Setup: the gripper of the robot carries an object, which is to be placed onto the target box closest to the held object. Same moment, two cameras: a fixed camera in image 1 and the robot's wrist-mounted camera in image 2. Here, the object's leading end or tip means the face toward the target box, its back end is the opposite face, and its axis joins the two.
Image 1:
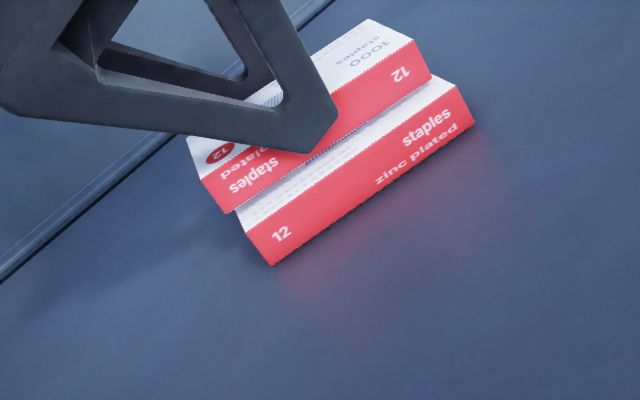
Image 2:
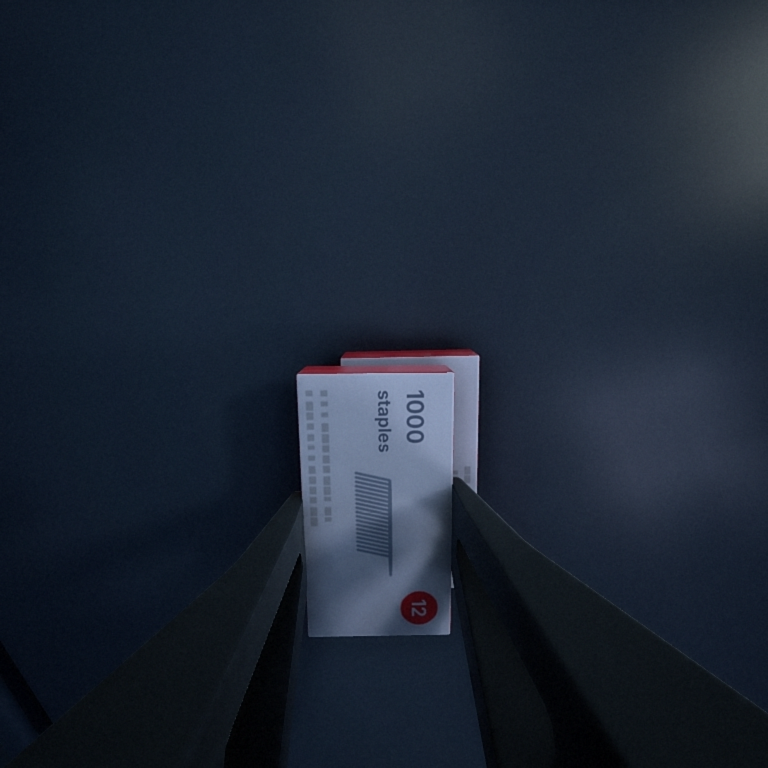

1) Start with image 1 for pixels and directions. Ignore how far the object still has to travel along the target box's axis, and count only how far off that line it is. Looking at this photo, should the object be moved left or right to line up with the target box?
It should be moved right.
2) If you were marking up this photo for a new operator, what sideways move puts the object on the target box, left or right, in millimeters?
Right, 2.6 mm
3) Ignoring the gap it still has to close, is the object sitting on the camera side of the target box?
No
